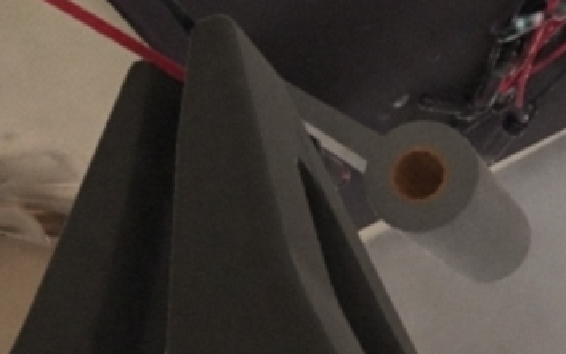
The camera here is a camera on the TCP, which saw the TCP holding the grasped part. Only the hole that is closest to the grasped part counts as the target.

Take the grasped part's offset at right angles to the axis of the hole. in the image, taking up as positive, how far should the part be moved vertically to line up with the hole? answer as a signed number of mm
+2 mm
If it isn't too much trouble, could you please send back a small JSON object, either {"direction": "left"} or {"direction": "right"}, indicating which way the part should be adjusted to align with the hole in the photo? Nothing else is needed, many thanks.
{"direction": "right"}
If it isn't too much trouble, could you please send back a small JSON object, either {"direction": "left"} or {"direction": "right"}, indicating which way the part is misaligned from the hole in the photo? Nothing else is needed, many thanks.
{"direction": "left"}
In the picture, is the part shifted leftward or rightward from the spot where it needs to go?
It's shifted leftward.
